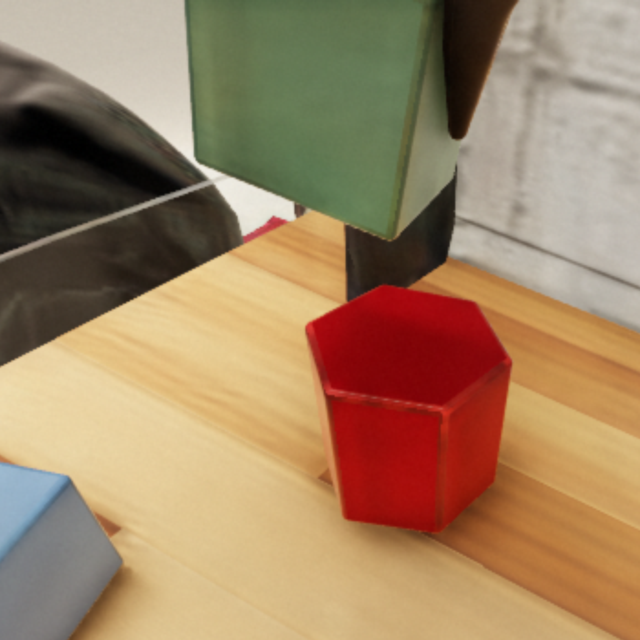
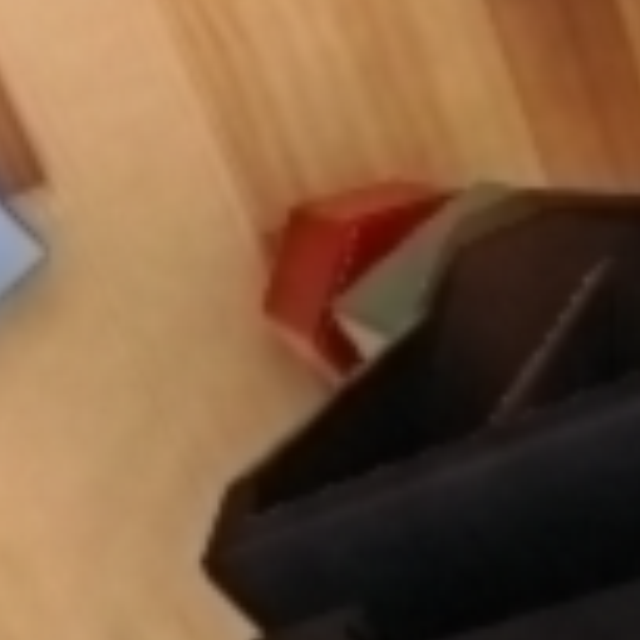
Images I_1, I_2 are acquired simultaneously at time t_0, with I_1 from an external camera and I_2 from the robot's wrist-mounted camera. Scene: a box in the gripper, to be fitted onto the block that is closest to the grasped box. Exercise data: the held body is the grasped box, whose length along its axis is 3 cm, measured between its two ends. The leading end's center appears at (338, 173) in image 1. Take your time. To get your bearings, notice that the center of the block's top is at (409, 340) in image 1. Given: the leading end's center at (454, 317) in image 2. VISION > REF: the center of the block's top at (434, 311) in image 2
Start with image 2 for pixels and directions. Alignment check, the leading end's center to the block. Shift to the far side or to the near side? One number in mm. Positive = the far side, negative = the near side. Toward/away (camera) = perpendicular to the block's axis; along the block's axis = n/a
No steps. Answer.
+10.7

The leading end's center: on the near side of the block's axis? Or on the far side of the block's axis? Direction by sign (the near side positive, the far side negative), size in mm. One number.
+10.7

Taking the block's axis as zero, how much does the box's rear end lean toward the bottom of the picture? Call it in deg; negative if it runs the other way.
+1

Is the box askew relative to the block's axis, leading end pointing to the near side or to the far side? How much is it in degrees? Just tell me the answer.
near side, 10 degrees

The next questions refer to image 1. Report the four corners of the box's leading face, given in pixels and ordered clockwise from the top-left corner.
(190, 164), (294, 115), (453, 181), (392, 246)

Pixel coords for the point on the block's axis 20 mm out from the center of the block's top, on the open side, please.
(408, 251)

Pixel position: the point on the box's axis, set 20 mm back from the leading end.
(352, 28)

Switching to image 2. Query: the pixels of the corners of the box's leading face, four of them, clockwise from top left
(324, 305), (479, 174), (568, 328), (430, 455)

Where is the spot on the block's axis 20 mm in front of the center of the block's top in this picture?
(480, 328)

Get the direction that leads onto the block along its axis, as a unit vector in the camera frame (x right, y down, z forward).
[-0.37, -0.17, 0.91]

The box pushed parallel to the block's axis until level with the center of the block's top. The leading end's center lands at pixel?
(379, 289)

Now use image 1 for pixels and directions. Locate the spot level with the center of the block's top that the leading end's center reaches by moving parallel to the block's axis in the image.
(354, 345)

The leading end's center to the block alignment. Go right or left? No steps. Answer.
right

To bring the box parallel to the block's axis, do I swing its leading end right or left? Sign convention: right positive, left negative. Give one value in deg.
+10
